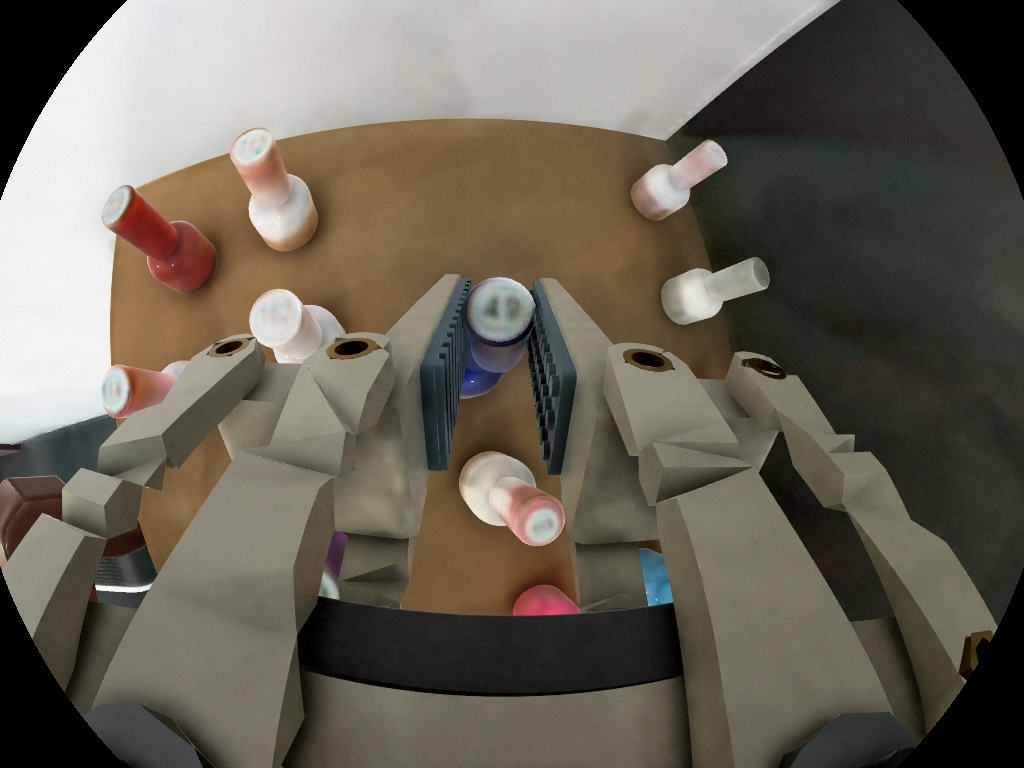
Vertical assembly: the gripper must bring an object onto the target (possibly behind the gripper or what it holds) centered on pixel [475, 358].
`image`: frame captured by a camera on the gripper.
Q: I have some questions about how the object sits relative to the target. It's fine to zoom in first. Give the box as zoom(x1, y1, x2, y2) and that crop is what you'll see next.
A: zoom(410, 280, 580, 450)
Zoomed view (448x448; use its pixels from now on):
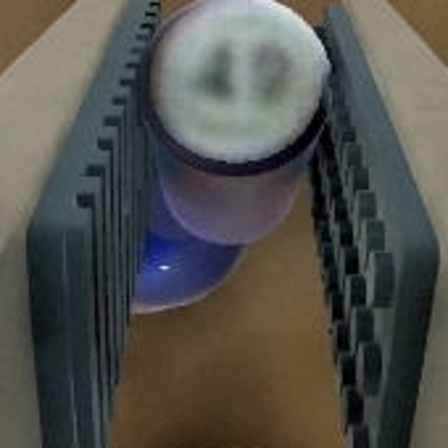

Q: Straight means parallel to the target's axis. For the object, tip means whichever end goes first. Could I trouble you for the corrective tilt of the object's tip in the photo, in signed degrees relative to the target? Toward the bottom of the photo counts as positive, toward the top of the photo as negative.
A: -4°

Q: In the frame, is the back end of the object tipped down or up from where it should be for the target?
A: up
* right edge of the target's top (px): (233, 208)
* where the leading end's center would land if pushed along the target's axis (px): (184, 204)
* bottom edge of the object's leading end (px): (229, 246)
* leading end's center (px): (229, 178)

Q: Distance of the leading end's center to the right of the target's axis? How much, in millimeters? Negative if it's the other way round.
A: 1.7

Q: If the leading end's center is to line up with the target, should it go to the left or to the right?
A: left
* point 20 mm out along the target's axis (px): (205, 186)

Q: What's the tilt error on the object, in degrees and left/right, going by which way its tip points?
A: 14° right

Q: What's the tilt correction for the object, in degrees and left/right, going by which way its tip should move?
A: 14° left
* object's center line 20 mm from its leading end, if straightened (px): (280, 149)
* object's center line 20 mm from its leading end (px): (232, 134)
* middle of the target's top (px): (173, 206)

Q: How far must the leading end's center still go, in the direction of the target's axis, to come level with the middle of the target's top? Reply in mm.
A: Can't tell exactly from nearly end-on: about 21 to 37 mm. A side view would settle it.
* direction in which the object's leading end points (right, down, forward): [-0.05, 0.13, 0.99]
